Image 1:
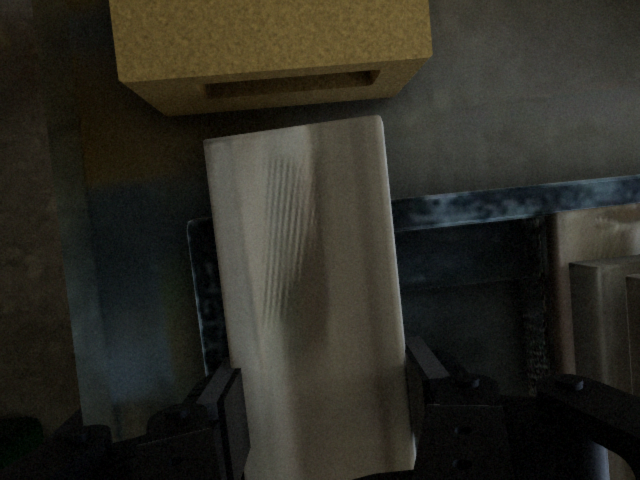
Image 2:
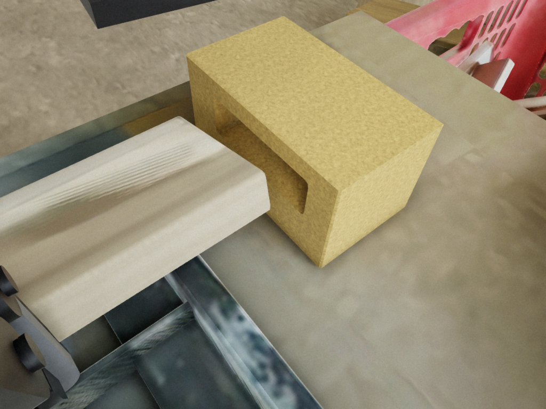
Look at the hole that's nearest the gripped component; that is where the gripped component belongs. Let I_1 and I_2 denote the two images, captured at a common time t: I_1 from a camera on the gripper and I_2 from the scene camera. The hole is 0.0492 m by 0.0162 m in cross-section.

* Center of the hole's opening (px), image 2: [256, 154]

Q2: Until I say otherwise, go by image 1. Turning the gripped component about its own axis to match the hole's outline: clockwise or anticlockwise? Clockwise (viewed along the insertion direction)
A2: Clockwise
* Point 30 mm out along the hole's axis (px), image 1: [300, 193]

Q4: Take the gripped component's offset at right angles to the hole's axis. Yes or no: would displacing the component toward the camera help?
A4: No

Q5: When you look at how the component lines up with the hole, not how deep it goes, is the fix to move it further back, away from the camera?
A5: Yes

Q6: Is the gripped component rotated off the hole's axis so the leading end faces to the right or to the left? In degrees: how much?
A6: Left, 1°
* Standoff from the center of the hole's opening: 13.6 mm
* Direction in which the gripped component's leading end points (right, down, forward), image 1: [-0.11, -0.99, -0.06]
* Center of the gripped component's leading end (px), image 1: [293, 131]
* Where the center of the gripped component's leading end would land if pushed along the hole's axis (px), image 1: [288, 79]
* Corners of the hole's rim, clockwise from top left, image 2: [213, 96], [308, 183], [303, 216], [216, 131]
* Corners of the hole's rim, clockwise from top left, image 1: [194, 84], [382, 69], [372, 85], [205, 99]
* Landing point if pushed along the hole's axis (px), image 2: [256, 140]
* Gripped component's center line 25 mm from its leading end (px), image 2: [149, 197]
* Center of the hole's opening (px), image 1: [289, 85]
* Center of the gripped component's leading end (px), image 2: [221, 158]
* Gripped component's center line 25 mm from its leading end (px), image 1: [303, 224]
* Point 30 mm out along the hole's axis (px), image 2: [178, 196]

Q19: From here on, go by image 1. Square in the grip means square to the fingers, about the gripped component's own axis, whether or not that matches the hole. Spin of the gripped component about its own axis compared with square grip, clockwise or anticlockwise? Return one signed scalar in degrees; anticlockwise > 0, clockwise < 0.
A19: 11

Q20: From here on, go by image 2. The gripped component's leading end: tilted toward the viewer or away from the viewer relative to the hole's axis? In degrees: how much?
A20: Away, 1°
